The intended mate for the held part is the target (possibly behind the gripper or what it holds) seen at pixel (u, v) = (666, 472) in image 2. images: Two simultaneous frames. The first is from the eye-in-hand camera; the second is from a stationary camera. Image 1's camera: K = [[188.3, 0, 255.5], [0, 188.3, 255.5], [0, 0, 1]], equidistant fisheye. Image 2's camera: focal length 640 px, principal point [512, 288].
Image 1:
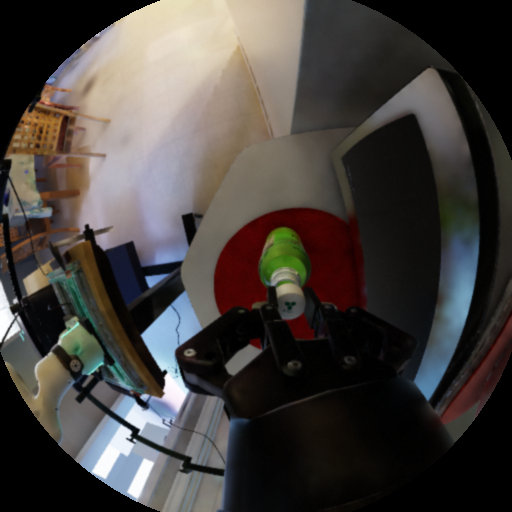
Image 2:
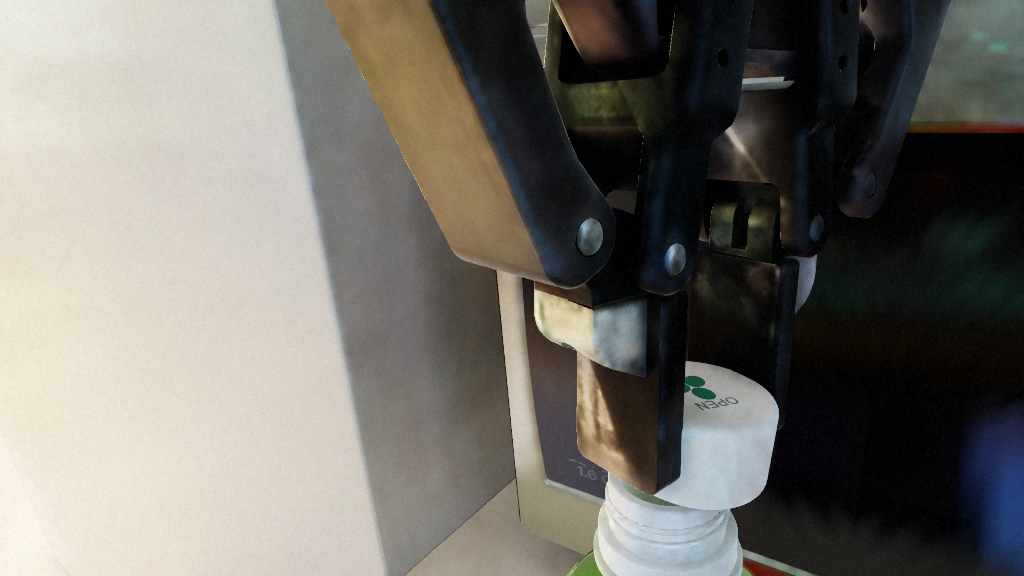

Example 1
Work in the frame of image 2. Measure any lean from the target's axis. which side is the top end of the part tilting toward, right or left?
right

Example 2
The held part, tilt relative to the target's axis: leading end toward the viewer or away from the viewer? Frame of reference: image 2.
toward

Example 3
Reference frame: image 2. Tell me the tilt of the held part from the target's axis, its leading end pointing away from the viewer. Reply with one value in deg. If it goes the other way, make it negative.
-2

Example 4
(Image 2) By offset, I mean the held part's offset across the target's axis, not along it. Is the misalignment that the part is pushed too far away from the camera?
No

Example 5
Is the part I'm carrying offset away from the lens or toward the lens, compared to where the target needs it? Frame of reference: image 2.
It's offset toward the lens.
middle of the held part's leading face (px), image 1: [287, 296]
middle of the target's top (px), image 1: [285, 290]
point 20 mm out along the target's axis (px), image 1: [286, 300]
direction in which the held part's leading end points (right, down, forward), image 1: [0.02, -0.34, 0.94]
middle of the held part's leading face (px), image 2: [689, 465]
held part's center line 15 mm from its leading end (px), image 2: [699, 402]
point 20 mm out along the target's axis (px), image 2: [666, 391]
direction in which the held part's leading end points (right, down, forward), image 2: [-0.03, 0.94, 0.34]
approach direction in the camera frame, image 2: [0.08, 0.93, 0.35]
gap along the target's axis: 3.5 mm
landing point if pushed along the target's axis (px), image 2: [689, 479]
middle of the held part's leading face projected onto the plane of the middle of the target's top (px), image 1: [287, 294]
